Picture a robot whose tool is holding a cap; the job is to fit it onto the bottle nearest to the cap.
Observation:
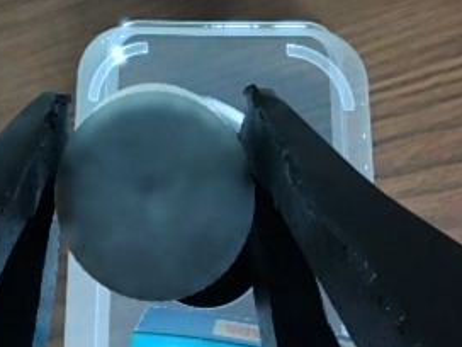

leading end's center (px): (154, 172)
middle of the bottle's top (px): (199, 235)
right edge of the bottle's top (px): (270, 239)
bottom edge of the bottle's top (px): (200, 312)
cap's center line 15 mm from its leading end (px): (153, 194)
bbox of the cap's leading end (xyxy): [67, 83, 241, 265]
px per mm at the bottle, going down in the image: 6.0
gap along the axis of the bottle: 7.0 mm
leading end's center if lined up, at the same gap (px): (196, 248)
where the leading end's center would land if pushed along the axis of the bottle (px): (159, 165)
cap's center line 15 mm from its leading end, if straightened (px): (139, 190)

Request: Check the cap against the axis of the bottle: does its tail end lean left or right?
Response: right

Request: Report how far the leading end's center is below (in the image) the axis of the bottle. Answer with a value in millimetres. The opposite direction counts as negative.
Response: -11.9

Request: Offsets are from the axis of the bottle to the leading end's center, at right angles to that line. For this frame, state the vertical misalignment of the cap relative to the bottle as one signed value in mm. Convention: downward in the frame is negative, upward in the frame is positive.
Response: +11.9 mm

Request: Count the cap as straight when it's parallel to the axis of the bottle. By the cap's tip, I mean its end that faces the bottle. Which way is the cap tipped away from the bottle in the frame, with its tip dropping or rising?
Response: rising

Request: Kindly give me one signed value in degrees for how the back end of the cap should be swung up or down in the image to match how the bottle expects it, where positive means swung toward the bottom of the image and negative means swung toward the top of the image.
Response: -2°
